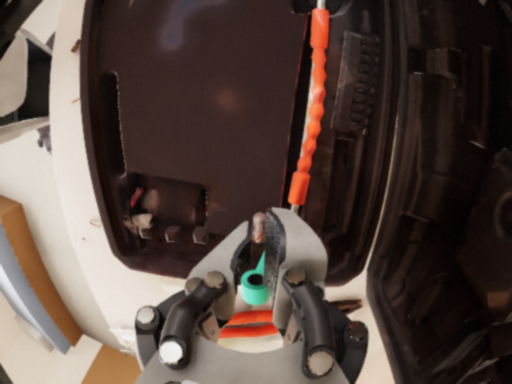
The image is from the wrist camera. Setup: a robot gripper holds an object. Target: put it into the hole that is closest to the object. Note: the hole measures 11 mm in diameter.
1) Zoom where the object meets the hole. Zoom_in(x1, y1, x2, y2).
zoom_in(190, 160, 320, 290)
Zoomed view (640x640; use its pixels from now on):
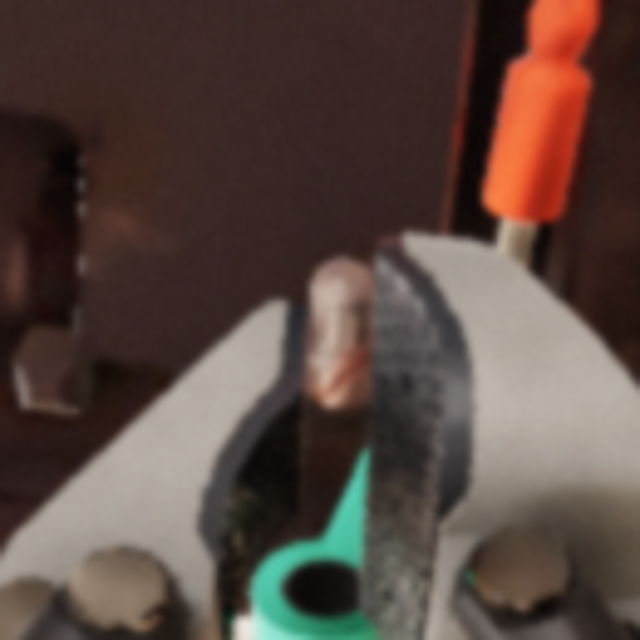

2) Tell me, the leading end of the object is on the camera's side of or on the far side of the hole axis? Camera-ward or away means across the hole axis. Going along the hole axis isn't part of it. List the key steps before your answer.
Leading end at (342, 386), hole at (325, 587)
Gap along the axis ≈ 33.6 mm
Pushed straight in, it lands at (339, 580)
Its miss has a component of 7.8 px away from the camera
Scale that way ≈ 4.8 px/mm
Offset = 7.8 / 4.8 = 1.6 mm
So: Far side

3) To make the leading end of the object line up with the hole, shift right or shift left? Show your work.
Leading end at (342, 386), hole at (325, 587)
Gap along the axis ≈ 33.6 mm
Pushed straight in, it lands at (339, 580)
Its miss has a component of 14.4 px right
Scale that way ≈ 7.09 px/mm
Offset = 14.4 / 7.09 = 2.0 mm
So: Left

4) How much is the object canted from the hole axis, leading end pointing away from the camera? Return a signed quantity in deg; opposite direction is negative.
+20

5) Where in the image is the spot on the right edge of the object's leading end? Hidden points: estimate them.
(378, 386)

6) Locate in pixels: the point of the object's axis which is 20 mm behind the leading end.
(343, 279)

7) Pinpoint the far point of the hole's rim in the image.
(325, 561)

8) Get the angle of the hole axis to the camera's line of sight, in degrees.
46°

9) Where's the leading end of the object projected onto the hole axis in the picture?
(325, 393)
